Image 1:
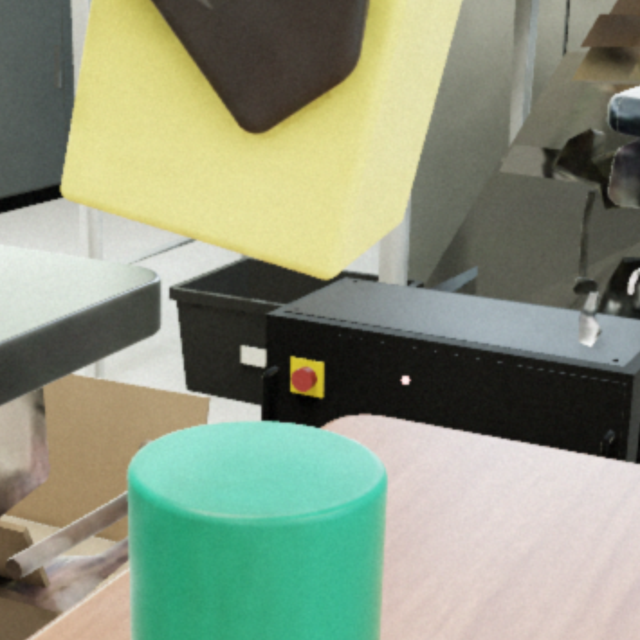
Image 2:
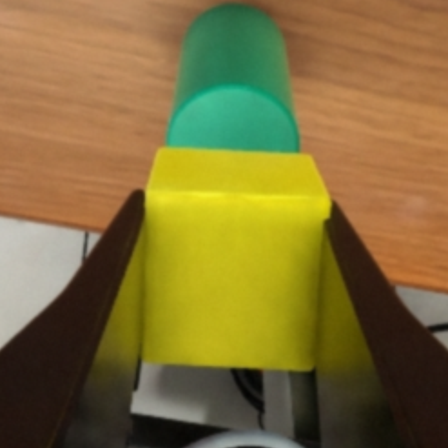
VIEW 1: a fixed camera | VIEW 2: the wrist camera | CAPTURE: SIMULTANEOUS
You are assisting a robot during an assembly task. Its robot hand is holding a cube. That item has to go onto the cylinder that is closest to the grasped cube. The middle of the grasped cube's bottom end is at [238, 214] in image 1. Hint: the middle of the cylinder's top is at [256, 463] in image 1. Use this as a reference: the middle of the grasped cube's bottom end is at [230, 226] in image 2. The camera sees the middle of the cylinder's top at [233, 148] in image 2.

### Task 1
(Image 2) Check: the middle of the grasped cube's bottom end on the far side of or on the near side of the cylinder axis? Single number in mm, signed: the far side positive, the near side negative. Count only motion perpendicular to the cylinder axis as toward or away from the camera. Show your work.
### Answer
Image 2: leading end at [230, 226], cylinder at [233, 148]
Image 1: leading end at [238, 214], cylinder at [256, 463]
Let g be the gap along the axis, d the offset away from image 2's camera, and s the offset to the right in image 2
s ≈ -0.2 mm
In image 2 it looks 14.7 mm out along the axis: 0.44 g + 0.9 d = 14.7
In image 1 it looks 26.8 mm out along the axis: 0.92 g + 0.11 d - 0.37 s = 26.8
Solving: g = 28.8 mm, d = 2.3 mm
Final answer: +2.3

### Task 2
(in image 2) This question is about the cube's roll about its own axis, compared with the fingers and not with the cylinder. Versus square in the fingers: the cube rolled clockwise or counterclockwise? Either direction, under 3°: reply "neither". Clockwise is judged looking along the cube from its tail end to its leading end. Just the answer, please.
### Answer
neither

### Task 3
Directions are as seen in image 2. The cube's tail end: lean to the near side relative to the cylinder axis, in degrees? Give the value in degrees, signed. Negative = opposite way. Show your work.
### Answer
If it were straight, the cube would be seen about 31° from end-on
It's seen about 19° from end-on
Its tail end leans 31 - 19 = 12° to the near side, so its leading end points to the far side
Final answer: +12
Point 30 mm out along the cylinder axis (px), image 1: [259, 203]
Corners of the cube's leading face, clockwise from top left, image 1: [53, 199], [166, 159], [404, 227], [331, 285]
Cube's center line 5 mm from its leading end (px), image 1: [247, 170]
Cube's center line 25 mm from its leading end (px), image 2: [230, 276]
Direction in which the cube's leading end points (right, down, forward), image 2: [0.00, -0.30, 0.95]
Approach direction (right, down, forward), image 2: [0.01, -0.50, 0.87]
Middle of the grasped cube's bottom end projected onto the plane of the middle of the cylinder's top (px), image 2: [231, 158]
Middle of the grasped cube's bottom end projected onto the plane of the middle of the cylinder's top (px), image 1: [237, 460]

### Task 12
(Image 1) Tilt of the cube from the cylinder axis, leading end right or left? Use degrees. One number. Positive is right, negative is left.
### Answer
-11

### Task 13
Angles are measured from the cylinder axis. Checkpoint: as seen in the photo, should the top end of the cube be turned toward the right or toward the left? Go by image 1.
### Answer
left
